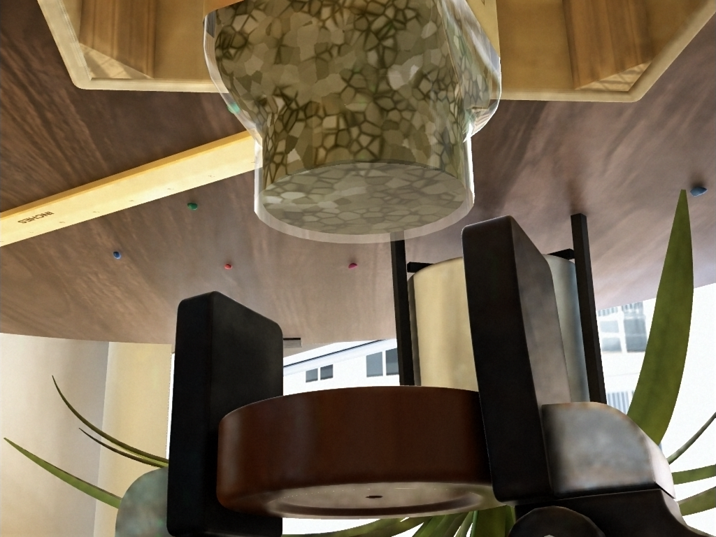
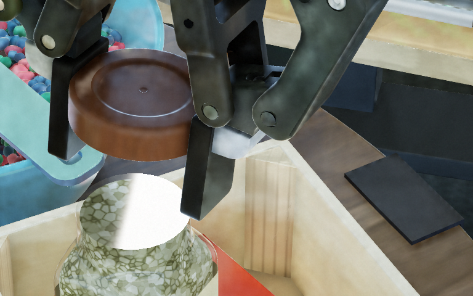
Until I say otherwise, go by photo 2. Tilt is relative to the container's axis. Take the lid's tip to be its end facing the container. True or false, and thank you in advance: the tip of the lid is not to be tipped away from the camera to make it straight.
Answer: False
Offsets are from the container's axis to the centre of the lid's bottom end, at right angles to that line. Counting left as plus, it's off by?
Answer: -3.6 mm
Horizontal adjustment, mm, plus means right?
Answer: -3.6 mm
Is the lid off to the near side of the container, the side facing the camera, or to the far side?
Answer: far
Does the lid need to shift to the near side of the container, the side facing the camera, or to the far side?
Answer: near
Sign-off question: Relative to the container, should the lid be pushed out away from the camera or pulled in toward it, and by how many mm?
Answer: In toward the camera, 1.9 mm
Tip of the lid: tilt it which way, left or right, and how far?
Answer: 4.8° to the right
